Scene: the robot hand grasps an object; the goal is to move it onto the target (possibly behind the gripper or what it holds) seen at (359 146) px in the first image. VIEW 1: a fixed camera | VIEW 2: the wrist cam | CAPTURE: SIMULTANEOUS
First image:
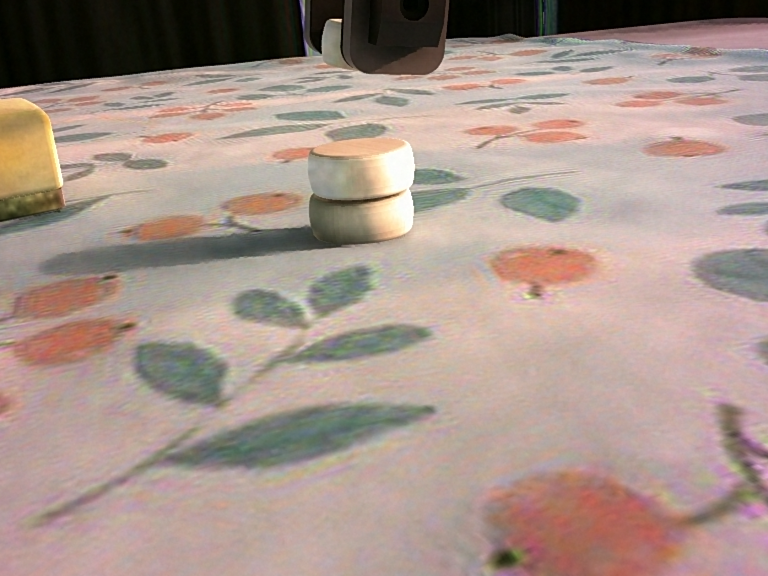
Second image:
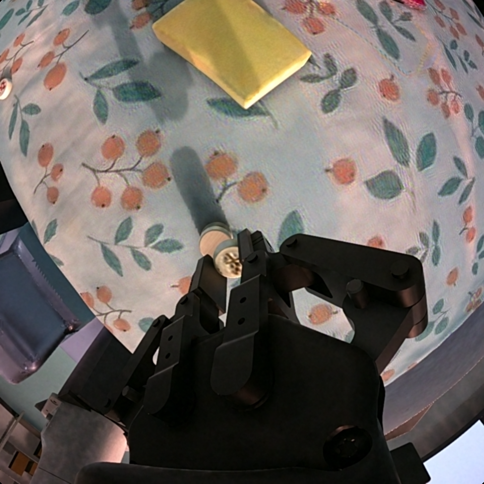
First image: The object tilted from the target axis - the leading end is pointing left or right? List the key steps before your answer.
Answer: Leading end at (372, 68)
10 mm back along its center line: (376, 24)
If it were straight, that would be at (368, 24)
The difference has a component of 8.0 px right
At about 4.27 px/mm, that's 8.0 / 4.27 = 1.9 mm
Its tail end leans asin(1.9 / 10) = 11° that way, so its leading end points left
Final answer: Left

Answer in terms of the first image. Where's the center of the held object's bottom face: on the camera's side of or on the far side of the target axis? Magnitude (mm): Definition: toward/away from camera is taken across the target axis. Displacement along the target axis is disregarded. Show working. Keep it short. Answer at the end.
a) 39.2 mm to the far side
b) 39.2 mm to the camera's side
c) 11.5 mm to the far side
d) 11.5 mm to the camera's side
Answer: The first image: leading end at (372, 68), target at (359, 146)
The second image: leading end at (232, 254), target at (215, 245)
Let g be the gap along the axis, d the offset away from the first image's camera, and s the offset to the right in the first image
s ≈ 4.6 mm
In the first image it looks 17.8 mm out along the axis: 0.99 g + 0.17 d = 17.8
In the second image it looks 12.2 mm across the axis (right is positive): 0.86 d + 0.51 s = 12.2
Solving: g = 16.0 mm, d = 11.5 mm
Final answer: c

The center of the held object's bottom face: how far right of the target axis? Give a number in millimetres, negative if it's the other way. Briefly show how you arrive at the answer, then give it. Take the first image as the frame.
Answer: Leading end at (372, 68), target at (359, 146)
Gap along the axis ≈ 16.1 mm
Pushed straight on, it lands at (377, 136)
Its miss has a component of 19.1 px right
Scale that way ≈ 4.2 px/mm
Offset = 19.1 / 4.2 = 4.5 mm
Final answer: 4.5
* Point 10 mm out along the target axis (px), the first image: (355, 102)
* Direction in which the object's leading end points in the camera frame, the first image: [-0.11, 0.93, 0.34]
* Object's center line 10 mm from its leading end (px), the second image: (233, 262)
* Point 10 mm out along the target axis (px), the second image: (214, 250)
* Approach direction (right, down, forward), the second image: [-0.04, -0.29, 0.96]
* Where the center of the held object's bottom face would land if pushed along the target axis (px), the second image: (232, 246)
